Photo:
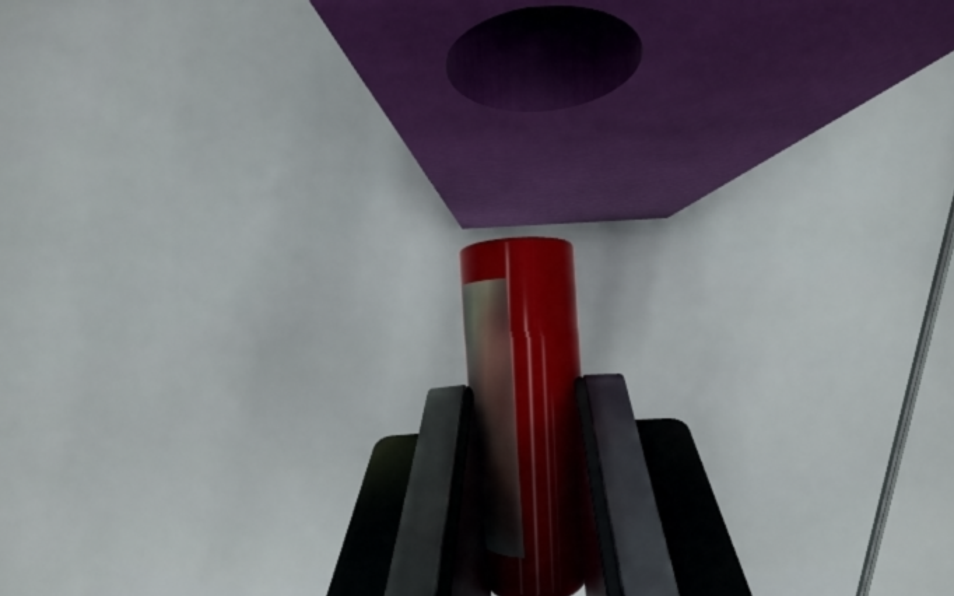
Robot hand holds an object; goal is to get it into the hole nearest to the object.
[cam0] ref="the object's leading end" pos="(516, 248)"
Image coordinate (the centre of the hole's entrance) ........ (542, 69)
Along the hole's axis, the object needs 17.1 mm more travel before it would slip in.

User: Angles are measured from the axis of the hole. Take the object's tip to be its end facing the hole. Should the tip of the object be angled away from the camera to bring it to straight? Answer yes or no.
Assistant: no

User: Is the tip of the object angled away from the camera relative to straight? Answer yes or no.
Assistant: yes
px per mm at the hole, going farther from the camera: 4.9
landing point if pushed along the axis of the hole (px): (509, 124)

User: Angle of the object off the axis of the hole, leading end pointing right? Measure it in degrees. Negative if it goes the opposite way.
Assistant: -1

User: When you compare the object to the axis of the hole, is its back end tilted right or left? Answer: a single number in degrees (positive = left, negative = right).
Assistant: -1
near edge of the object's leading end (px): (513, 236)
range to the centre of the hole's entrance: 5.6 cm
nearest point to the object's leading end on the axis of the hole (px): (550, 230)
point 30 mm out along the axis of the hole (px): (556, 347)
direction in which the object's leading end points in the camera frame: [-0.06, -1.00, -0.01]

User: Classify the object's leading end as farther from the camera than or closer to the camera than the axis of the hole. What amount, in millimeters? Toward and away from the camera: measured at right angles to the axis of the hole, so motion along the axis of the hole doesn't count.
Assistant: farther, 13.7 mm

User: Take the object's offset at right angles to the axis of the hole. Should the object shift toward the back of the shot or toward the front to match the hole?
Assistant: Toward the front
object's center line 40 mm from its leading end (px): (533, 532)
